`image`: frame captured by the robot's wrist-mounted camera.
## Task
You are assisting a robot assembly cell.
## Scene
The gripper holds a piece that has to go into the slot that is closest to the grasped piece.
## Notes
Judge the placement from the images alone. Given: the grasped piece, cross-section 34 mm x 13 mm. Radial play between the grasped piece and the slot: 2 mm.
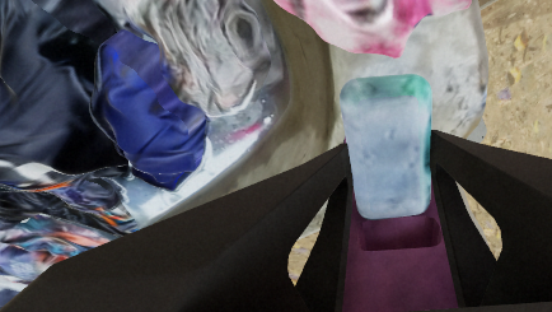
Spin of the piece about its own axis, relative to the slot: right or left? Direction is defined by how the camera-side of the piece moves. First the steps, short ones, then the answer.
Across its leading end, its midline runs from (364, 216) to (423, 208)
Matched to the slot, that would run from (364, 215) to (424, 210)
So it's rolled about 5° right
Answer: right
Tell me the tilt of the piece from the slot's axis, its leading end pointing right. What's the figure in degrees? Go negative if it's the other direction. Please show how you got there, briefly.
Leading end at (394, 212)
50 mm back along its center line: (387, 109)
If it were straight, that would be at (390, 120)
The difference has a component of 3.3 px left
At about 2.75 px/mm, that's 3.3 / 2.75 = 1.2 mm
Its tail end leans asin(1.2 / 50) = 1° that way, so its leading end points right
Answer: +1
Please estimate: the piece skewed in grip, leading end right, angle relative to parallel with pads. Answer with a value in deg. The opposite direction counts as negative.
0
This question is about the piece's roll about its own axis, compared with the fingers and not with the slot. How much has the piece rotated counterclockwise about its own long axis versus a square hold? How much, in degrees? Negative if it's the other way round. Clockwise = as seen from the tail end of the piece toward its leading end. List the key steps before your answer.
Across its leading end, its midline runs from (364, 216) to (423, 208)
Square in the fingers, that would run from (364, 214) to (424, 210)
So it's rolled about 5° counterclockwise
Answer: +5
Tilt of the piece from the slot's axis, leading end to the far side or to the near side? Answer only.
near side
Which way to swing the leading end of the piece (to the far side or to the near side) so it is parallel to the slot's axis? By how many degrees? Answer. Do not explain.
far side, 12°
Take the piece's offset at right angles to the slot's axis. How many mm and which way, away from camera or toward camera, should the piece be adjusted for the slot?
9.6 mm toward the camera.
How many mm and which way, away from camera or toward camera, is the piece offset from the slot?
9.6 mm away from the camera.
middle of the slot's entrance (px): (399, 232)
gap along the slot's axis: 2.2 mm
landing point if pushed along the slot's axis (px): (394, 215)
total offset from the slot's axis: 9.8 mm
